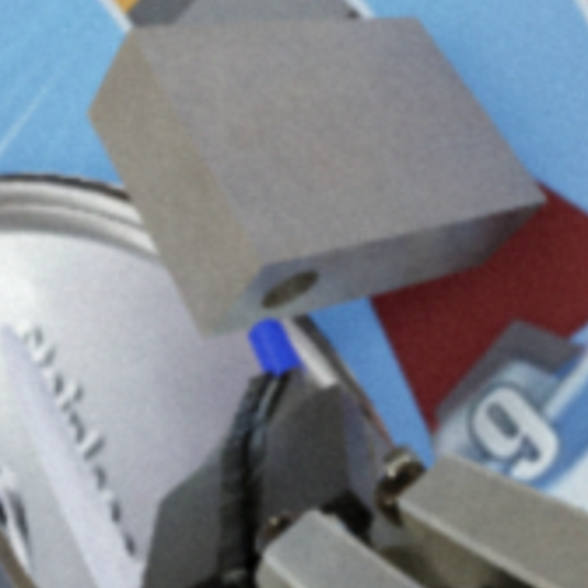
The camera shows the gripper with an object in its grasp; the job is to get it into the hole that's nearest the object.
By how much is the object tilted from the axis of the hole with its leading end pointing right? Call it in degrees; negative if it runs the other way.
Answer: 2
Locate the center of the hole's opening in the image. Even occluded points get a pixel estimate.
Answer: x=290, y=289
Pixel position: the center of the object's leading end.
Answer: x=261, y=325
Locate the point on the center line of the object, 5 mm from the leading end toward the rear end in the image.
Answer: x=274, y=351
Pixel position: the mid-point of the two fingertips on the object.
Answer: x=294, y=384
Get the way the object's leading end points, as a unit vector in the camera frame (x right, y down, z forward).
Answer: [-0.38, -0.75, 0.53]
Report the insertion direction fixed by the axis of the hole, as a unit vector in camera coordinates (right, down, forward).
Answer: [-0.44, -0.78, 0.44]
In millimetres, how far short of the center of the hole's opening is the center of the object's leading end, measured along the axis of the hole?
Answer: 4 mm
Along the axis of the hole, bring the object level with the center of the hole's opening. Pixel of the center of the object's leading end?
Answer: x=251, y=306
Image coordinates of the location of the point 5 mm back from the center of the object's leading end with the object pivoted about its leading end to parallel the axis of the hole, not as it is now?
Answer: x=276, y=351
